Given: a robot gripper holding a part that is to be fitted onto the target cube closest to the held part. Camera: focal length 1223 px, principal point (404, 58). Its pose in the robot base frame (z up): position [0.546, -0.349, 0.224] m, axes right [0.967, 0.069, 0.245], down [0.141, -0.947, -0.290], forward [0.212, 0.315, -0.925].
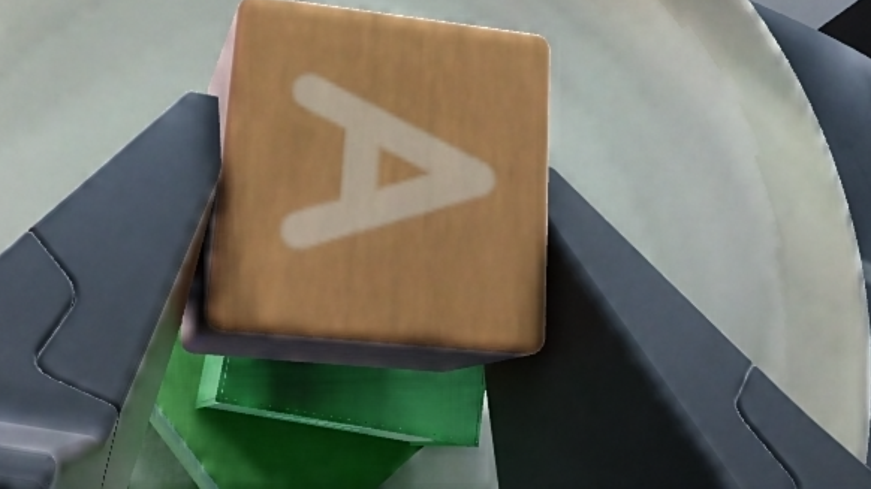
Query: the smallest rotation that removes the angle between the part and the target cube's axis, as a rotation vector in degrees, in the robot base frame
[0, 0, 0]

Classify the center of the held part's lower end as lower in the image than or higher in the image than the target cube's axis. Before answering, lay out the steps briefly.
Leading end at (328, 225), target cube at (371, 289)
Gap along the axis ≈ 11.1 mm
Pushed straight on, it lands at (310, 241)
Its miss has a component of 45.5 px up in the image
Scale that way ≈ 8.62 px/mm
Offset = 45.5 / 8.62 = 5.3 mm
Answer: higher

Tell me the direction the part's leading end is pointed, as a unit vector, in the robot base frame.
[0.00, -0.01, -1.00]

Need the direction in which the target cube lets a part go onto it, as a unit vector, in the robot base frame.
[0.00, 0.00, -1.00]

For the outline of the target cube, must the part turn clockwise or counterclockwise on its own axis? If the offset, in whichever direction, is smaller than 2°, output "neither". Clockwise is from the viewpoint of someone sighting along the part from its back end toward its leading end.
clockwise

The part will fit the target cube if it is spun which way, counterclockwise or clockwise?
clockwise

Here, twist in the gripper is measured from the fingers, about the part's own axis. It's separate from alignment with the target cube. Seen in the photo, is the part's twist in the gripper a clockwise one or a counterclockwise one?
It's a counterclockwise twist.

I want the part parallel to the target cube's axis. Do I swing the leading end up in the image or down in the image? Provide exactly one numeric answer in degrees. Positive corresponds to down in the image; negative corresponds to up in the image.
0

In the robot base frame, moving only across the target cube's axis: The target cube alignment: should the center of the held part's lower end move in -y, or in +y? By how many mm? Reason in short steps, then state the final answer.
Move right ≈ 7.3 mm, along [1.00, 0.07, 0.00]
Move down in the image ≈ 5.3 mm, along [0.07, -1.00, 0.00]
y: 7.3 × 0.07 + 5.3 × -1.0 = -4.8 mm
Answer: 4.8 mm -y

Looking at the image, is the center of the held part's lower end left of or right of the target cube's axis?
left

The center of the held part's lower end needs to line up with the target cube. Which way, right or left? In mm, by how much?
7.3 mm right
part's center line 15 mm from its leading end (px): (358, 199)
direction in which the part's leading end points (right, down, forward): [-0.25, 0.29, 0.92]
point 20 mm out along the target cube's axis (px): (414, 266)
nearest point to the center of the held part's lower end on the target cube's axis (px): (393, 277)
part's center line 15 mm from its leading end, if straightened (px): (357, 200)
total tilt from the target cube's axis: 0°
